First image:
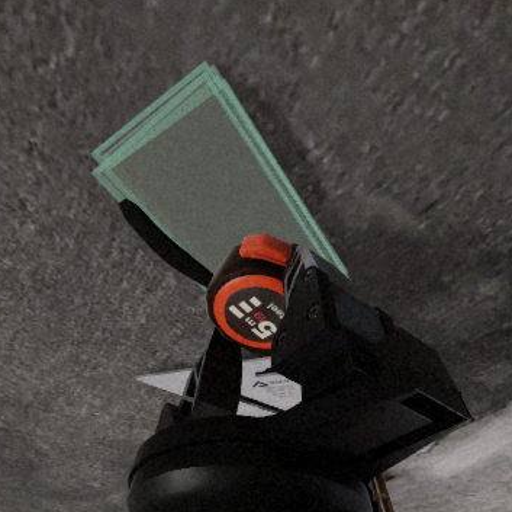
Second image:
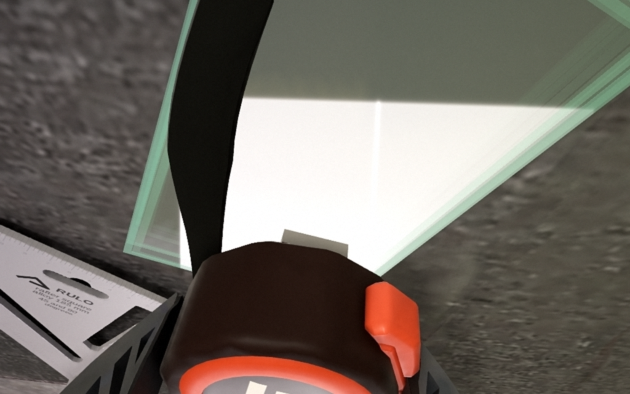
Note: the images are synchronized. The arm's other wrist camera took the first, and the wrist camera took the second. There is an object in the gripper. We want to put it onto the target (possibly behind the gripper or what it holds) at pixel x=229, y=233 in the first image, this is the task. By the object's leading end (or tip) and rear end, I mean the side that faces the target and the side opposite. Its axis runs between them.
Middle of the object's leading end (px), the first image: (219, 262)
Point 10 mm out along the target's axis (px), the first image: (227, 242)
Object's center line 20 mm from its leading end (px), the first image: (211, 280)
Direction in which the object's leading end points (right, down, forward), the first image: [0.15, -0.54, 0.83]
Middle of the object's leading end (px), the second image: (260, 215)
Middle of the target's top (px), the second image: (315, 175)
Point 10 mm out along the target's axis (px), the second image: (312, 203)
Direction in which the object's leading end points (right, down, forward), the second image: [0.10, -0.70, 0.71]
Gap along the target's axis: 13.3 mm
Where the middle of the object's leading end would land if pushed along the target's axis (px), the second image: (268, 176)
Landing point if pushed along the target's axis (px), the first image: (222, 250)

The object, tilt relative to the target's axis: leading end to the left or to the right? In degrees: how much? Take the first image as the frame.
7° right

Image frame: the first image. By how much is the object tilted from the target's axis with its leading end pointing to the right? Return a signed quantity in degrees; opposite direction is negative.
7

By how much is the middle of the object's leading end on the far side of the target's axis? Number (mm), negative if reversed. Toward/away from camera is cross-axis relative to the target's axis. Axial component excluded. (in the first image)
13.6

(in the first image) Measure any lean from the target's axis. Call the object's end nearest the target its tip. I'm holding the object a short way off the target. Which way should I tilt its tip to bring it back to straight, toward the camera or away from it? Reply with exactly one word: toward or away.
toward

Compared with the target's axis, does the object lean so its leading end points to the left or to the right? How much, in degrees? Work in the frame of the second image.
2° right

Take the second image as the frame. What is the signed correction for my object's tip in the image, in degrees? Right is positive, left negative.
-2°
